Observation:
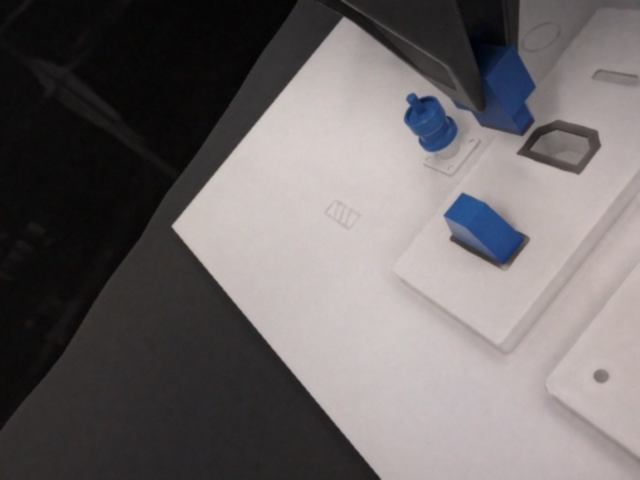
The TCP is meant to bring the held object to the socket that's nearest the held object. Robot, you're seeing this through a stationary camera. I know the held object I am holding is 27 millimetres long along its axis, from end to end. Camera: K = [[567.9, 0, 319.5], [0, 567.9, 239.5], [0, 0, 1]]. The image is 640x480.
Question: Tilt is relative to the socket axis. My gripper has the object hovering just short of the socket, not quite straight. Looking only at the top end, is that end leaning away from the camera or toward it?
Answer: Away from the camera.
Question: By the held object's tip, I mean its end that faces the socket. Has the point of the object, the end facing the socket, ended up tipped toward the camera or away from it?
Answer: Toward the camera
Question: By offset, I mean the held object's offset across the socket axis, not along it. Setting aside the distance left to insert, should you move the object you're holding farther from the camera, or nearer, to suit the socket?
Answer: Nearer
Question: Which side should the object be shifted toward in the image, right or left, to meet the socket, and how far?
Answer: Right, 9.5 mm
